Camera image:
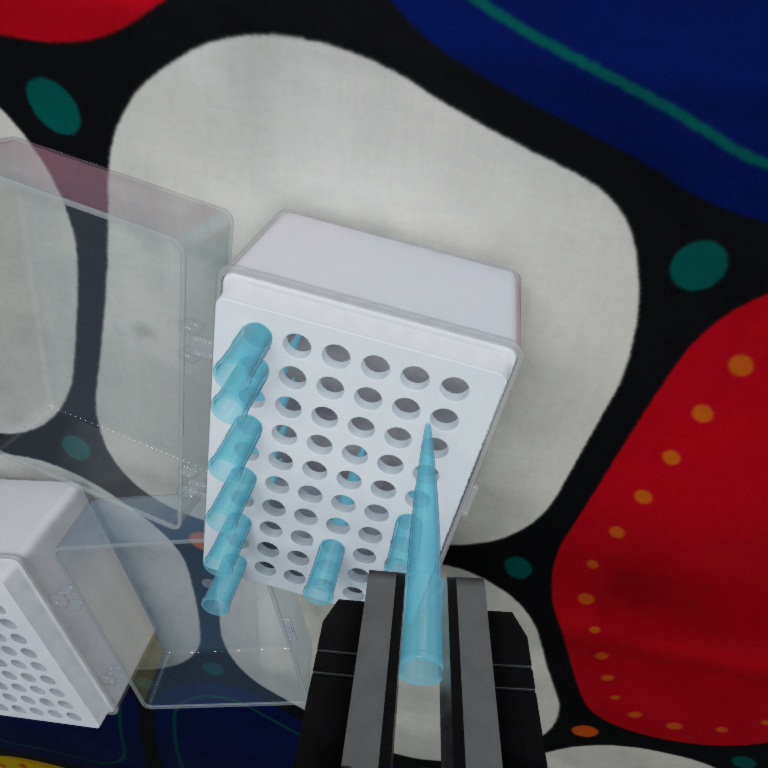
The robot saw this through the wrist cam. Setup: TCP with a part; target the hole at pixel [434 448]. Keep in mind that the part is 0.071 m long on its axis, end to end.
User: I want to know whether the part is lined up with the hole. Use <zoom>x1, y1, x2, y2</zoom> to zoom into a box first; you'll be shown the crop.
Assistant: <zoom>350, 370, 520, 540</zoom>
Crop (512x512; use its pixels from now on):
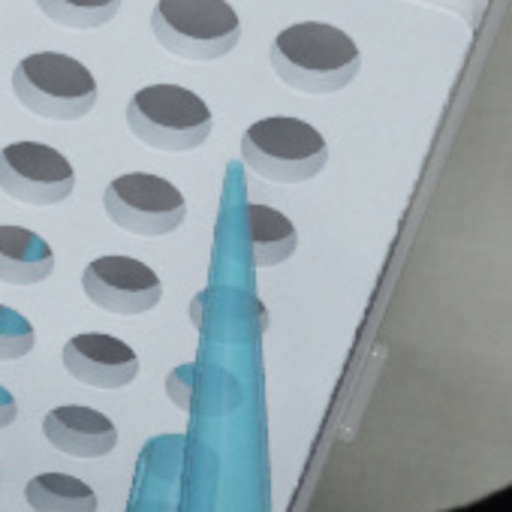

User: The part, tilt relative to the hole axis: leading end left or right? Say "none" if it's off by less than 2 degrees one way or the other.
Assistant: left

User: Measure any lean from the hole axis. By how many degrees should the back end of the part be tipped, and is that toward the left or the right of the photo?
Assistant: 6°, toward the left.

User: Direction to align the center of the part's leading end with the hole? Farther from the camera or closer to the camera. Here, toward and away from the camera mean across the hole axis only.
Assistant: farther

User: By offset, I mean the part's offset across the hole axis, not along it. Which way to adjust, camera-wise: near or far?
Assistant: Far.
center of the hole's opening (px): (254, 237)
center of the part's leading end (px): (235, 165)
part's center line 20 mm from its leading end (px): (230, 319)
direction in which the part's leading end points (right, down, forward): [0.07, -0.57, 0.82]
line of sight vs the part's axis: 38 degrees
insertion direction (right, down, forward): [0.18, -0.57, 0.80]
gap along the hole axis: 1.6 mm
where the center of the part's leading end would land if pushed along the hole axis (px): (237, 154)
